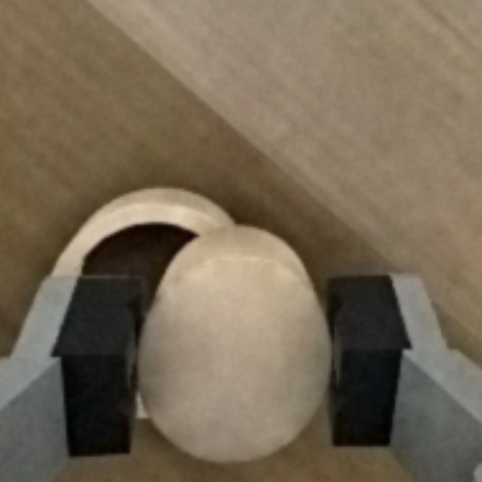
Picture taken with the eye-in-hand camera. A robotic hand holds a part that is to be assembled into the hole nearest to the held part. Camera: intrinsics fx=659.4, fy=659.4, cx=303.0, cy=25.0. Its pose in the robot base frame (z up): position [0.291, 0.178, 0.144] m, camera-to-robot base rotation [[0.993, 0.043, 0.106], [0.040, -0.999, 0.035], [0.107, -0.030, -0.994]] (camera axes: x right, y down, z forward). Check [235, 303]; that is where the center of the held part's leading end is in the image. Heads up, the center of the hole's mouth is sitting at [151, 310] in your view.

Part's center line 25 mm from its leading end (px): [235, 350]
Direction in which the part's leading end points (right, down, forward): [-0.10, 0.13, 0.99]
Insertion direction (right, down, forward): [-0.11, 0.03, 0.99]
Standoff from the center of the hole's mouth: 2 mm
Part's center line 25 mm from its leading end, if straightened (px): [236, 367]
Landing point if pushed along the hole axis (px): [235, 298]

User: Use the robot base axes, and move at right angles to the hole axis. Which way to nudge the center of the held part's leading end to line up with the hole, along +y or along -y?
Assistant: -y

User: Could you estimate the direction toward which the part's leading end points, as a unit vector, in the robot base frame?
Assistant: [0.01, -0.10, -0.99]

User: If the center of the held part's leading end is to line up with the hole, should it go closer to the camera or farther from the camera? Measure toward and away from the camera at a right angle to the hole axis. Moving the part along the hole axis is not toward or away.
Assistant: Farther

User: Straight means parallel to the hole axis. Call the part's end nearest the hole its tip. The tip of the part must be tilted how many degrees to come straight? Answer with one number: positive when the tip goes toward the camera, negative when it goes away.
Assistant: +6°

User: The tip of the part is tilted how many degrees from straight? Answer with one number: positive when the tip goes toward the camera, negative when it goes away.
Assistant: -6°

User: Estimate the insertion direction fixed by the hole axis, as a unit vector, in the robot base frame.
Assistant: [0.00, 0.00, -1.00]
